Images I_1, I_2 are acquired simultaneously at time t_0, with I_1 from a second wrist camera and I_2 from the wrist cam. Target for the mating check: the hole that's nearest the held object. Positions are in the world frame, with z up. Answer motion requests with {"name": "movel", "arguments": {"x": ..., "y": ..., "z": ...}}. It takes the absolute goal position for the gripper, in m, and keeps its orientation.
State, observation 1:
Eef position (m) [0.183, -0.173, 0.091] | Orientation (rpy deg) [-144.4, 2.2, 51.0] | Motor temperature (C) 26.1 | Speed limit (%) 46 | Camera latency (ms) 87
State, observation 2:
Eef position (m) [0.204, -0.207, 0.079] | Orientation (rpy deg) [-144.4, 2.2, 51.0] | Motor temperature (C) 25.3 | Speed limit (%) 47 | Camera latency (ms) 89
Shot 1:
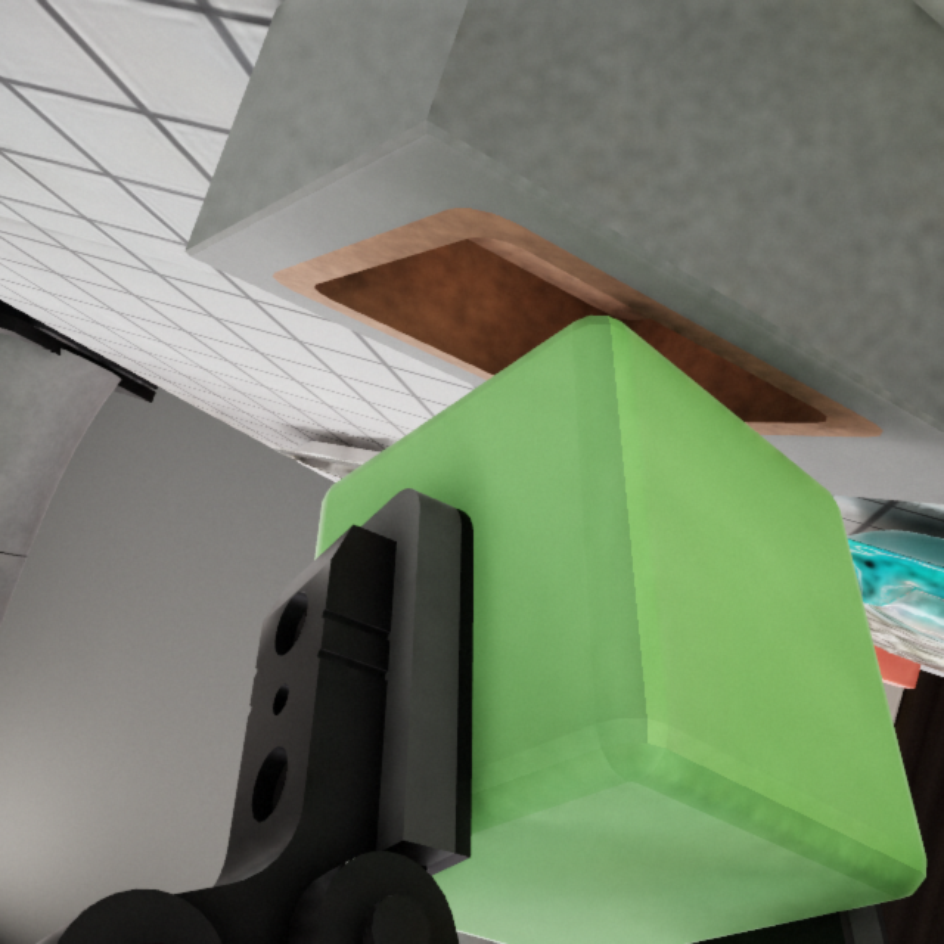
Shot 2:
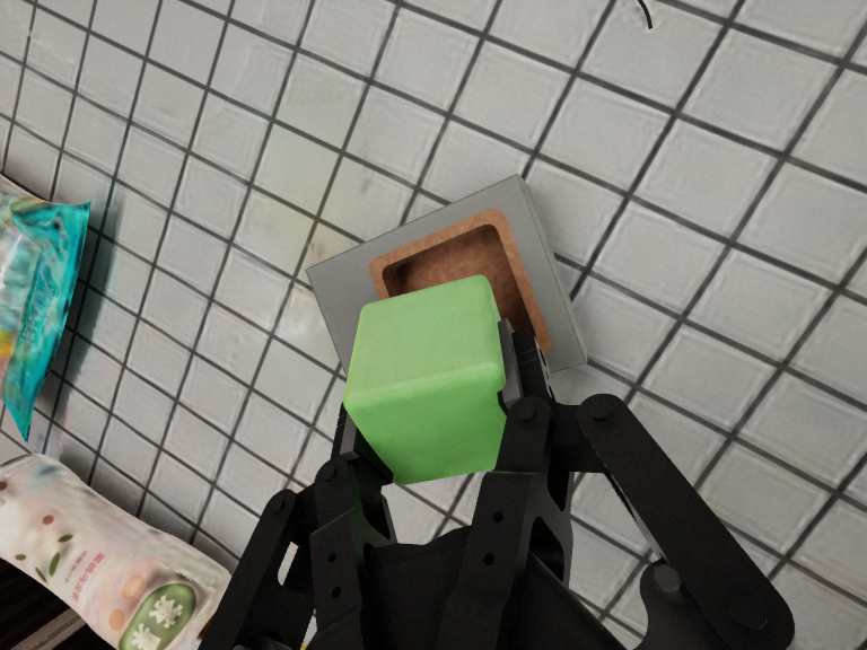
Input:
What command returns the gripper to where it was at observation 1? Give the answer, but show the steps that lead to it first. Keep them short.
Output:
Now at [0.204, -0.207, 0.079]
Move by [-0.021, 0.034, 0.012]
x: 0.204 - 0.021 = 0.183
y: -0.207 + 0.034 = -0.173
z: 0.079 + 0.012 = 0.091
So: {"name": "movel", "arguments": {"x": 0.183, "y": -0.173, "z": 0.091}}
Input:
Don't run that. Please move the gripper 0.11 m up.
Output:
{"name": "movel", "arguments": {"x": 0.204, "y": -0.207, "z": 0.189}}
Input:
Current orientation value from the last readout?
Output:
[-144.4, 2.2, 51.0]
